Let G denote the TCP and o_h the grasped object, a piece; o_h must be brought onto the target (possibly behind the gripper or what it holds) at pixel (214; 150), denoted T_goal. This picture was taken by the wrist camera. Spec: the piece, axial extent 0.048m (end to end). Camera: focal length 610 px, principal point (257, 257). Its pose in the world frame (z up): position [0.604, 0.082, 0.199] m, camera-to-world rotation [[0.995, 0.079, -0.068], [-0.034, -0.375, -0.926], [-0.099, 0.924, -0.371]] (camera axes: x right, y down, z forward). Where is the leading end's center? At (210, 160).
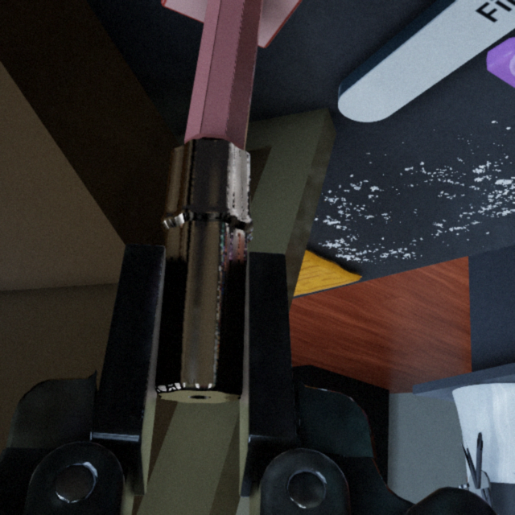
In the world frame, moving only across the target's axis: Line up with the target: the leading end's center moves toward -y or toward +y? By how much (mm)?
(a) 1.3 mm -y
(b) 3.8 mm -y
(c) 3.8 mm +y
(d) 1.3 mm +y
b
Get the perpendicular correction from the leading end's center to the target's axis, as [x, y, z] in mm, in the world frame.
[-0.2, -3.8, 0.0]
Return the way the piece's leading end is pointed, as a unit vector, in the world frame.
[-0.09, 0.01, -1.00]
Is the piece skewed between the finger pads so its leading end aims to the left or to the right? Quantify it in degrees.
Left, 1°
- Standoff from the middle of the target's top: 4.8 mm
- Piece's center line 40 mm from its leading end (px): (201, 353)
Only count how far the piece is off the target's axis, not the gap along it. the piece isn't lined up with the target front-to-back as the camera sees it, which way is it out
forward, toward the camera
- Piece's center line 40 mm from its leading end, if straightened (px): (182, 352)
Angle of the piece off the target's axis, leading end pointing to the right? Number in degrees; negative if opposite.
-5
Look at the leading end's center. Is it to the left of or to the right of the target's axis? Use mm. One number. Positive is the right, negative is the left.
-0.5
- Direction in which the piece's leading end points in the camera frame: [0.01, -0.93, 0.37]
